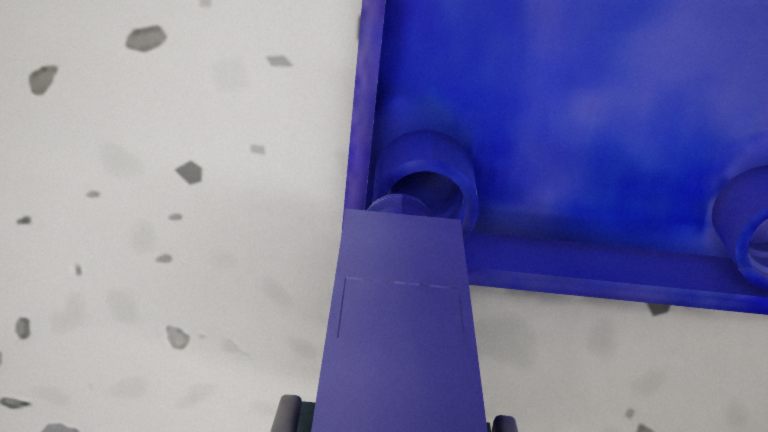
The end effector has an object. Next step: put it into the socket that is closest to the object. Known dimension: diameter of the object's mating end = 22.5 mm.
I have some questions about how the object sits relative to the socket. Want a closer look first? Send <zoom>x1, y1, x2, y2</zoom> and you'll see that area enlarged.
<zoom>230, 72, 590, 432</zoom>
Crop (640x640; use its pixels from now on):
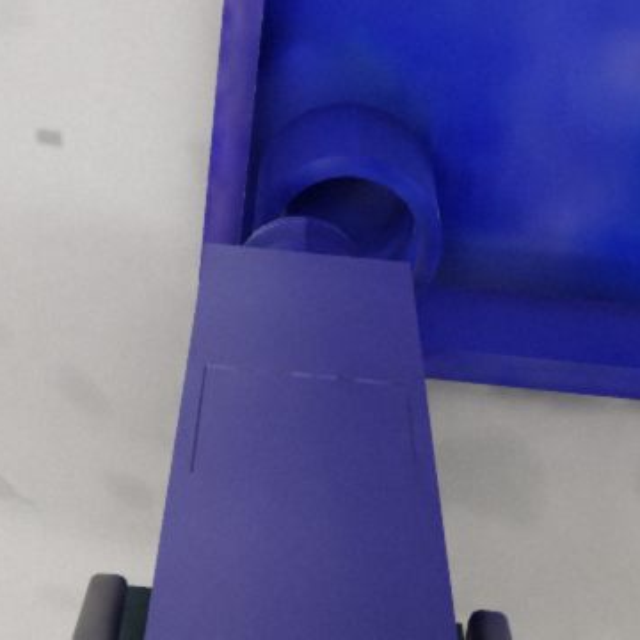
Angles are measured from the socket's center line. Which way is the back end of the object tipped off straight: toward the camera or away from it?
The back end is tipped toward the camera.
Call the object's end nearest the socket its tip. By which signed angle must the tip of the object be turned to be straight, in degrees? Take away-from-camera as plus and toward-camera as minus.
-2°
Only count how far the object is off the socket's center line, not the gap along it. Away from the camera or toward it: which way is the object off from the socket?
toward
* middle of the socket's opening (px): (347, 243)
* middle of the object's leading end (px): (299, 272)
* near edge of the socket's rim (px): (347, 175)
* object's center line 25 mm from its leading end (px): (297, 342)
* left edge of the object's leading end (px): (235, 272)
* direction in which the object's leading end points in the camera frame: [0.02, -0.41, 0.91]
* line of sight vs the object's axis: 25°
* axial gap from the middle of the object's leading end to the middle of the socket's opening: 16.4 mm
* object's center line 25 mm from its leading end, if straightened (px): (297, 348)
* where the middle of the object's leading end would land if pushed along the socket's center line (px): (300, 229)
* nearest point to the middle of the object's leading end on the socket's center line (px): (348, 286)
